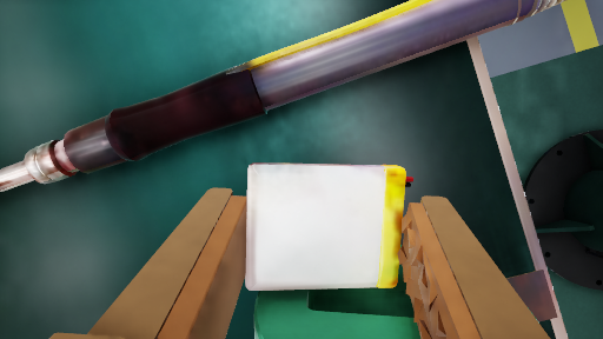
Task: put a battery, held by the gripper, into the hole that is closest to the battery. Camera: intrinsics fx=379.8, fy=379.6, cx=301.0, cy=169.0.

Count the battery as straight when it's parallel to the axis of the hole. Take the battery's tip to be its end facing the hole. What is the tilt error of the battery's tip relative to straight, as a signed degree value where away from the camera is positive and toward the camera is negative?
-12°

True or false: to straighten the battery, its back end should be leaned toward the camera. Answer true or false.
true

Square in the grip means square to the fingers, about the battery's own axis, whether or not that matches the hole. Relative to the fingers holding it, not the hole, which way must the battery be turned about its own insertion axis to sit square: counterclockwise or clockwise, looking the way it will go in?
Clockwise

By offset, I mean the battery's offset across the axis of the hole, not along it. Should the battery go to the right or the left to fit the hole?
It should go to the right.

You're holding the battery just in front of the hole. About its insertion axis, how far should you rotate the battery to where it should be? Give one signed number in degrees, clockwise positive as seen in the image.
+13°

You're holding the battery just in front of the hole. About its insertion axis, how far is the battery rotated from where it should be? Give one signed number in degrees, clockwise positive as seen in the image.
-13°

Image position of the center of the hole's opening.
x=391, y=302

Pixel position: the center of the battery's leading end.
x=322, y=287

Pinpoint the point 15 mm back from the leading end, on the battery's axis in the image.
x=325, y=203

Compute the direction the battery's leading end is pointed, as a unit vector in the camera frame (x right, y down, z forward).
[-0.03, 1.00, 0.06]

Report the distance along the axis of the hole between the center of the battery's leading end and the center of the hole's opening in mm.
2 mm

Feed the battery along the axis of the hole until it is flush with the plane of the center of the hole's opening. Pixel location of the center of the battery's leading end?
x=321, y=298

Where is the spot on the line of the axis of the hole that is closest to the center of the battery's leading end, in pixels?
x=392, y=291
